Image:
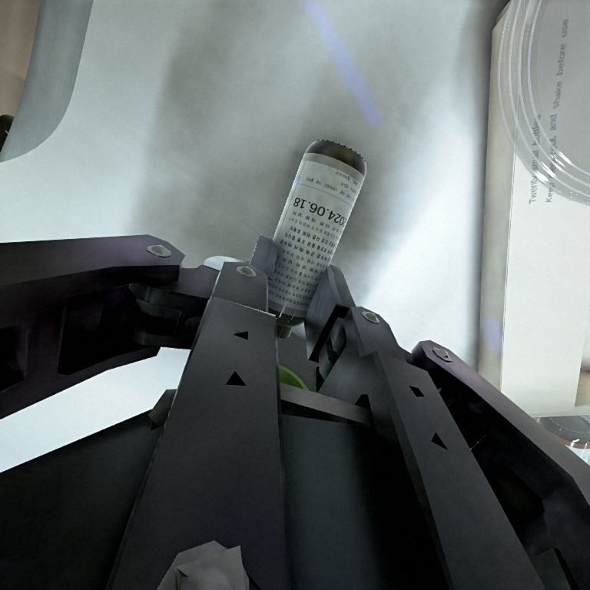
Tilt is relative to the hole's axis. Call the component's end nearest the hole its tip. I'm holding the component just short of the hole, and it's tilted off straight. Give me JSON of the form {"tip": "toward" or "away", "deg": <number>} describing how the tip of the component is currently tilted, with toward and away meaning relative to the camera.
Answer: {"tip": "toward", "deg": 7}

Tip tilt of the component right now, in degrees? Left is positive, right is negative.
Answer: -10°

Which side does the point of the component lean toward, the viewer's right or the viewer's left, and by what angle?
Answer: The viewer's right, 10°

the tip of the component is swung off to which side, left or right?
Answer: right

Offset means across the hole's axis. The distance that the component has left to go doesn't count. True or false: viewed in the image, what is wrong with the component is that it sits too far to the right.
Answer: False

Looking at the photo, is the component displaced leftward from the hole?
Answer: Yes

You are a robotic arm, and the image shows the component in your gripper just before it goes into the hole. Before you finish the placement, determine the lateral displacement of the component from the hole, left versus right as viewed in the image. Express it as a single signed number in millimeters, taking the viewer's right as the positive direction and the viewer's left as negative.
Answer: -17.3 mm
